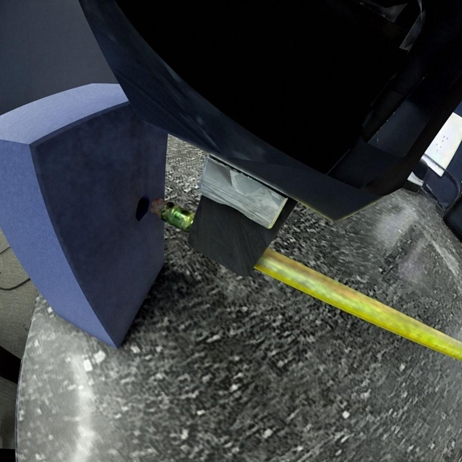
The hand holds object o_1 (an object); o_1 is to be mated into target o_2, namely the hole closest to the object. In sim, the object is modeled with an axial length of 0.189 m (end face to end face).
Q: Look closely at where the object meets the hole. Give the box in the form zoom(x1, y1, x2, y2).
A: zoom(120, 160, 220, 260)
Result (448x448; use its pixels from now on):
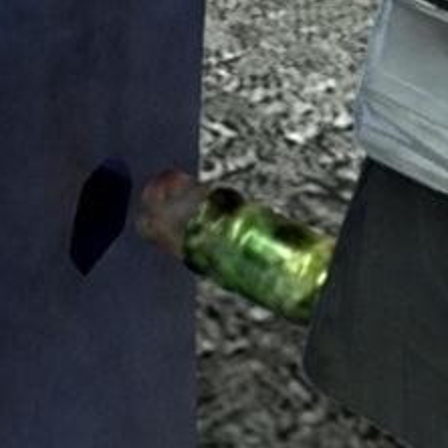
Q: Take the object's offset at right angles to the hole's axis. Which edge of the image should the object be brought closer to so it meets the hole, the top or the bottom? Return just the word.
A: bottom
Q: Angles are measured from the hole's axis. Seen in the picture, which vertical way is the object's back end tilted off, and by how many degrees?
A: Down, 9°
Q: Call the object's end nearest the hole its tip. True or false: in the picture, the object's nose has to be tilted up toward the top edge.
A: False
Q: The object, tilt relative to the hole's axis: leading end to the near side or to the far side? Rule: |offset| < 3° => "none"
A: Far side
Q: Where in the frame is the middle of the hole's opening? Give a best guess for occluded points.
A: [102, 216]
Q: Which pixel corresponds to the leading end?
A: [154, 201]
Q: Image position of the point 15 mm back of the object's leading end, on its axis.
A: [309, 279]
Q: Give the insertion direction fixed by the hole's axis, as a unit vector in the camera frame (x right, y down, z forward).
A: [-0.95, -0.29, 0.04]
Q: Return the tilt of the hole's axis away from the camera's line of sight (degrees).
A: 65°
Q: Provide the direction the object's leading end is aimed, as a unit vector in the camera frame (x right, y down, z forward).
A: [-0.89, -0.43, 0.16]
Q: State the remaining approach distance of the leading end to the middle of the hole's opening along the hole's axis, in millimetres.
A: 4 mm
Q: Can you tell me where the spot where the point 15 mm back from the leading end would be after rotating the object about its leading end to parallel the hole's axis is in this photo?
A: [325, 253]
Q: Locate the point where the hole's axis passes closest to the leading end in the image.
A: [145, 229]
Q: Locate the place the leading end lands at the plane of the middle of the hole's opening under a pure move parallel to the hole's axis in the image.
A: [111, 187]
